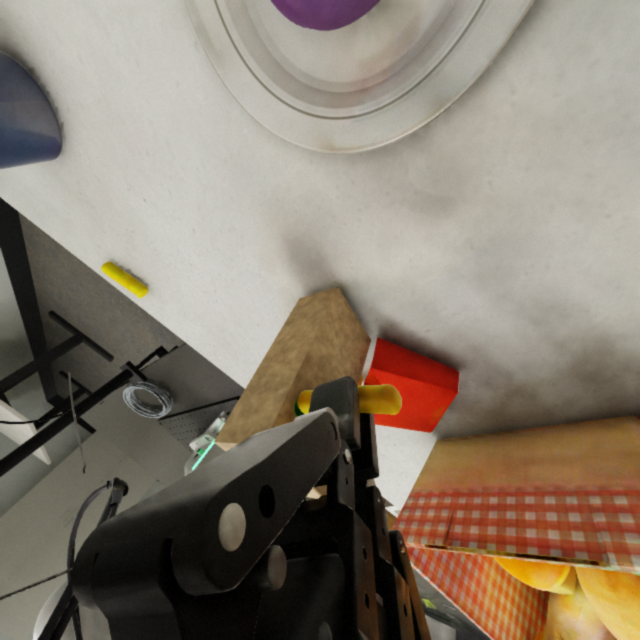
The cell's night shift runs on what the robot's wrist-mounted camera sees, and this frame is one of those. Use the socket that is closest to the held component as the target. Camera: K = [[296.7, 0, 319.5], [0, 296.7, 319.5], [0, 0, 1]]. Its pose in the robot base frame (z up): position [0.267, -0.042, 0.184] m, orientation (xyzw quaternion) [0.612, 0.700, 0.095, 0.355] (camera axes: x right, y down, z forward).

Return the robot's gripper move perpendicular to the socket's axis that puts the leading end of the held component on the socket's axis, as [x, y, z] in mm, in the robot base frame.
[2.9, 1.7, 1.3]
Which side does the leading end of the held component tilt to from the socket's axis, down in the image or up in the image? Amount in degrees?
0°
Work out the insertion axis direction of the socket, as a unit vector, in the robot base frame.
[0.50, -0.86, 0.00]
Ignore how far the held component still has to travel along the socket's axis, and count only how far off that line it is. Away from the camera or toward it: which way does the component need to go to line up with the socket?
away
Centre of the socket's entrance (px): (303, 409)
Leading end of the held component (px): (303, 403)
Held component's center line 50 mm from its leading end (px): (388, 400)
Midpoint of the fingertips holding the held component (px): (341, 399)
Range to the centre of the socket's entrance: 16.8 cm
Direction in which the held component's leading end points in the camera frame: [-0.79, 0.19, 0.58]
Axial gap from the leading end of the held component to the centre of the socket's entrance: 0.9 mm
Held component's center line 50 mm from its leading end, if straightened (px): (389, 399)
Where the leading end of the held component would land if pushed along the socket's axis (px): (301, 403)
